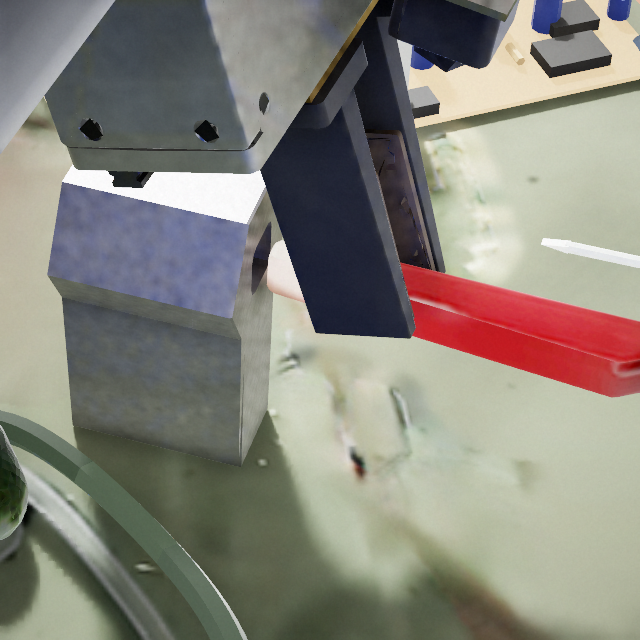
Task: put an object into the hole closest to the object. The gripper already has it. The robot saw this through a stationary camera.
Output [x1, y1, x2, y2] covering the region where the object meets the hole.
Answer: [200, 110, 460, 370]
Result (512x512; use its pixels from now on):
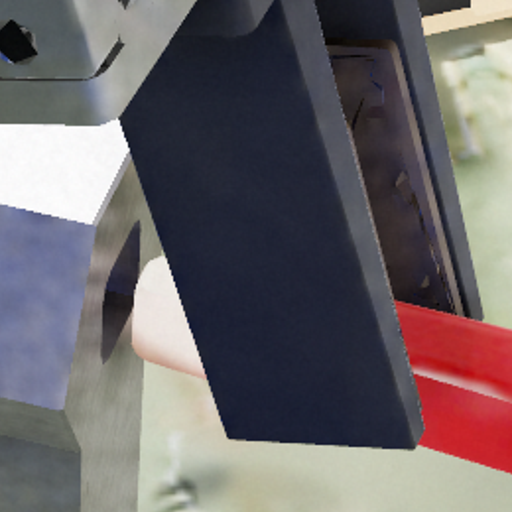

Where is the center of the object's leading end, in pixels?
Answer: (136, 303)

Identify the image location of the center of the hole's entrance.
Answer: (121, 292)

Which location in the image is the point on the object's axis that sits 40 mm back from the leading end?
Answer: (434, 380)

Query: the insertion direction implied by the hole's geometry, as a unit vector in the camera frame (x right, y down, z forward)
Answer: [-0.96, -0.23, 0.18]

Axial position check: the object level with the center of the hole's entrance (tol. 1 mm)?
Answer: Yes

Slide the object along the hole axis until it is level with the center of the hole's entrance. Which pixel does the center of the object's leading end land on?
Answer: (133, 302)

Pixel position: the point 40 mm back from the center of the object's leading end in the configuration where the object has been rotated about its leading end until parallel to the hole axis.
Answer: (436, 372)

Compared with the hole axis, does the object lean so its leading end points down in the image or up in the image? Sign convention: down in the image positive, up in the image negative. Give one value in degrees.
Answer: -1

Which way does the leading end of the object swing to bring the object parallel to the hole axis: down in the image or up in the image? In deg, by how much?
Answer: Down, 1°

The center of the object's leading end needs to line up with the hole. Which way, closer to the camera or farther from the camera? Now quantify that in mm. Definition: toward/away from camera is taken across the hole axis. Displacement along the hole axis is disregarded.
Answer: Closer, 8.9 mm

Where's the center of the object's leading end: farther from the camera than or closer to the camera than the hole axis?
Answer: Farther

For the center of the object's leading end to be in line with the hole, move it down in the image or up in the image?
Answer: Up

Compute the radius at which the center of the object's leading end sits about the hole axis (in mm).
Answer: 9.0 mm
